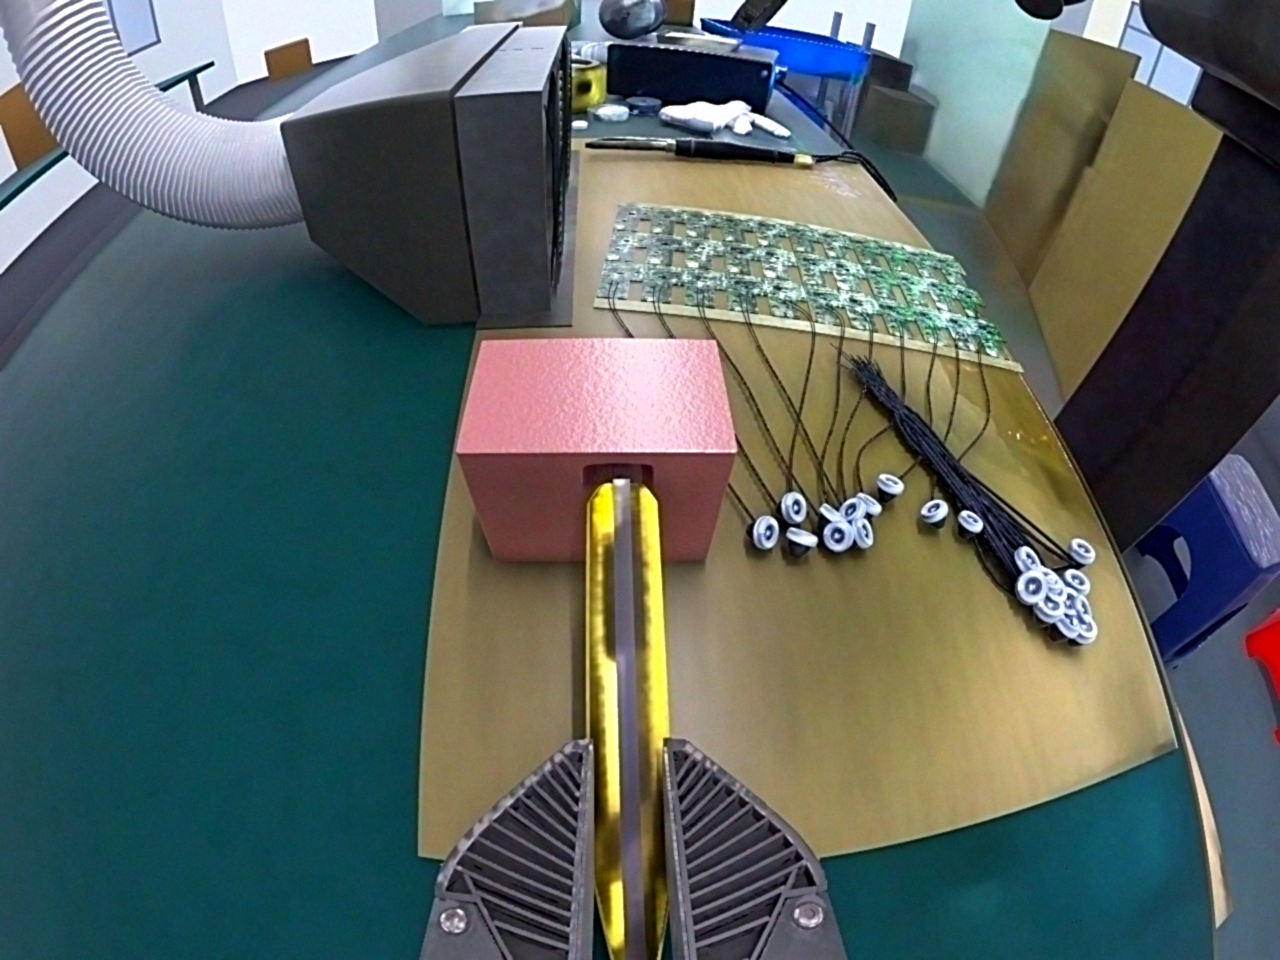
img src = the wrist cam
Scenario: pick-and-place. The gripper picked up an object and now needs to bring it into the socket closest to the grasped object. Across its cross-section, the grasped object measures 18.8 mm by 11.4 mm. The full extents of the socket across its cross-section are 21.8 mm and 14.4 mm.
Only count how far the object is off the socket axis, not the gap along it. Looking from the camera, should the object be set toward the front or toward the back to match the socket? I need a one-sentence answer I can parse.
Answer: It should be set toward the back.
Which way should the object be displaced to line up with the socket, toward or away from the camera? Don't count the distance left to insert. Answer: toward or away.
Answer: away
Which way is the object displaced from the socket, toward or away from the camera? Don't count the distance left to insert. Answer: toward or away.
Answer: toward
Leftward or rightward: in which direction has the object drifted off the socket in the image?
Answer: Rightward
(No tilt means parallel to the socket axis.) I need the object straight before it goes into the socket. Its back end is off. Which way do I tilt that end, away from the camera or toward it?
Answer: Toward the camera.
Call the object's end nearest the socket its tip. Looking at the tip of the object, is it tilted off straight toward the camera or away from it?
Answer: Toward
